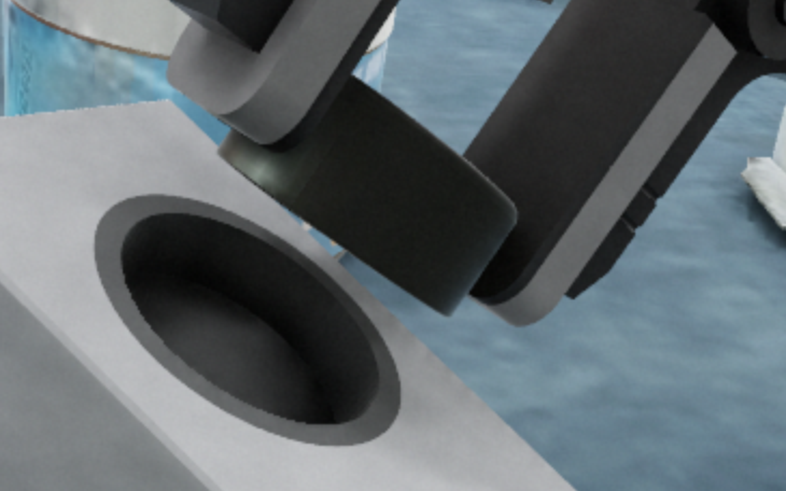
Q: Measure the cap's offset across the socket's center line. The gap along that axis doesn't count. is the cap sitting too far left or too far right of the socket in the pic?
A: too far right

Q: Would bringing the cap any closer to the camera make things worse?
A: No

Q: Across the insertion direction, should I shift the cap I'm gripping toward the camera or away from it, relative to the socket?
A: I should shift it toward the camera.

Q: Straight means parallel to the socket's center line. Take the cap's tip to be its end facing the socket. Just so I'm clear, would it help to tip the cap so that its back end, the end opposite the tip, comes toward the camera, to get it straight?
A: Yes
